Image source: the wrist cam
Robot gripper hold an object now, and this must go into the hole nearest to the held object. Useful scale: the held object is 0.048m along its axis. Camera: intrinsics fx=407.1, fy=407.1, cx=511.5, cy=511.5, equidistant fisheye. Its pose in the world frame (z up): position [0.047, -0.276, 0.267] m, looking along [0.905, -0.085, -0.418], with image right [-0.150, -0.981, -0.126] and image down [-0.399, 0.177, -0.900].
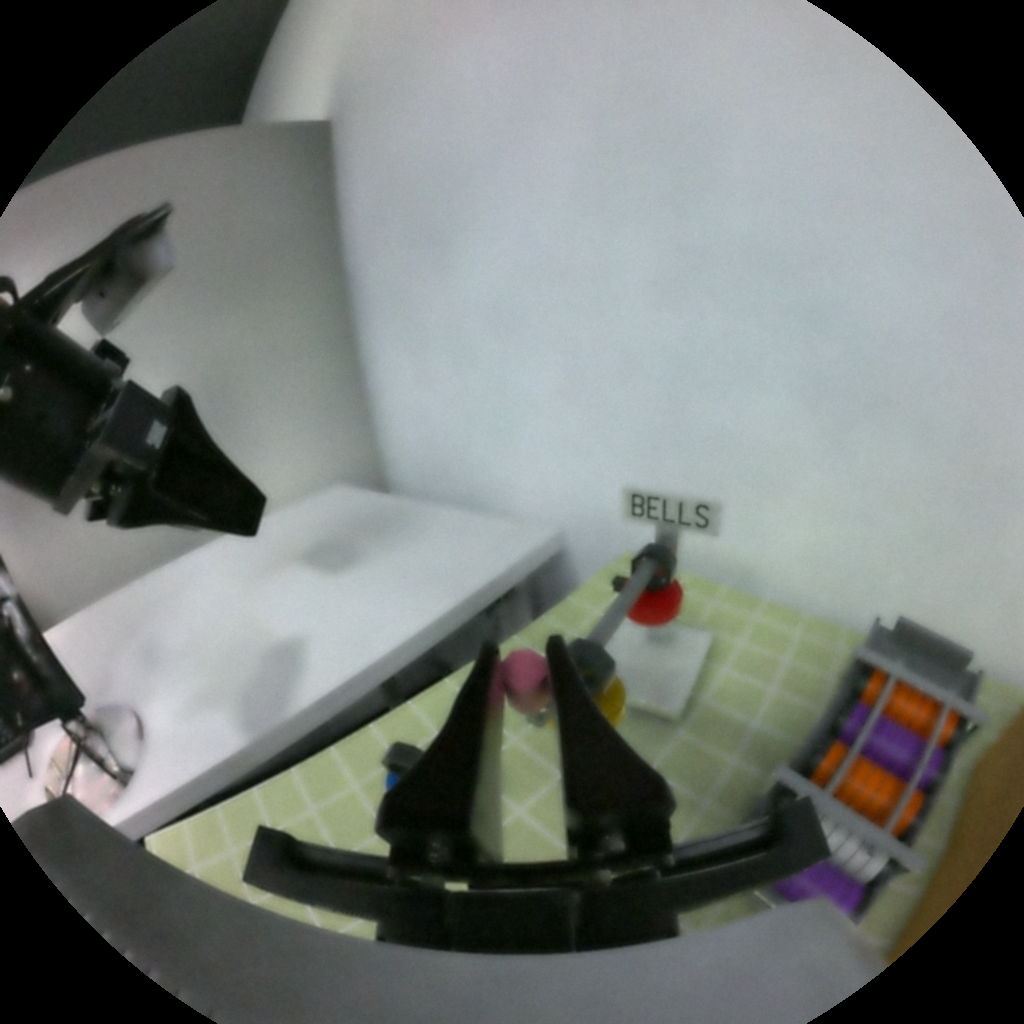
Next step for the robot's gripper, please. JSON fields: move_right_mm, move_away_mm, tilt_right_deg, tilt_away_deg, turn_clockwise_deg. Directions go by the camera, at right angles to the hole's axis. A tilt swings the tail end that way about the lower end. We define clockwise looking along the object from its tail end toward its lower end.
{"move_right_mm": 5.0, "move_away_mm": 9.2, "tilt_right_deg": 0, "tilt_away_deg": 15, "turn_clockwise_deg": 0}
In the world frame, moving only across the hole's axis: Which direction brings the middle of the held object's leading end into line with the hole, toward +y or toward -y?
-y
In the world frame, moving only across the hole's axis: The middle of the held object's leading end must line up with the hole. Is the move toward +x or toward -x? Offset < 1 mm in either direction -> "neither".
+x
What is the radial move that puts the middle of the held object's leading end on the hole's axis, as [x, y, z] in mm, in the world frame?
[8.8, -5.8, 0.0]
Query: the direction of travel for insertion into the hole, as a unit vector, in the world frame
[0.00, 0.00, -1.00]
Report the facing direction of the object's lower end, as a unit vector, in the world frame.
[0.25, -0.02, -0.97]
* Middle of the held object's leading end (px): (532, 719)
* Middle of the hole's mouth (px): (542, 705)
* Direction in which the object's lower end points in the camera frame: [0.10, 0.77, 0.63]
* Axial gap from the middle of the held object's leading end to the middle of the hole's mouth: 3 mm
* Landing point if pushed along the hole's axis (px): (532, 723)
